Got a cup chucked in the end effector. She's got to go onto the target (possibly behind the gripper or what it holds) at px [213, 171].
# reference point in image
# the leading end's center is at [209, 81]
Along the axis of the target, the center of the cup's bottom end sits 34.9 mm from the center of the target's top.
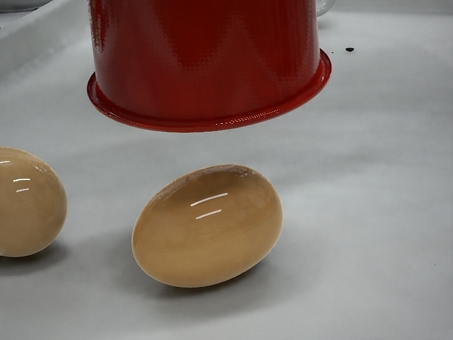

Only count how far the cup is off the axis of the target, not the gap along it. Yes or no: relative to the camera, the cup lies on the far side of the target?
Yes
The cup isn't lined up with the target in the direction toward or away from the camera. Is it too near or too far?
Too far
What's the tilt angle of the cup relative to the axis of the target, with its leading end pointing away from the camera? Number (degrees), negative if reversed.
7
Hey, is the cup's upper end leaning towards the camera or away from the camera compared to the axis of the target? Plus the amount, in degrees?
towards, 7°
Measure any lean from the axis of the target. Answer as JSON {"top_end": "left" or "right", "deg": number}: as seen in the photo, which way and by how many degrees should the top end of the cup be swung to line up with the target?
{"top_end": "right", "deg": 3}
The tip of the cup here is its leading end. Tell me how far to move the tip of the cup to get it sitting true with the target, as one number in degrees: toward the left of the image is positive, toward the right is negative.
3°
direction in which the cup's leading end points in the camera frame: [0.08, 0.87, 0.48]
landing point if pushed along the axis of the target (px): [212, 167]
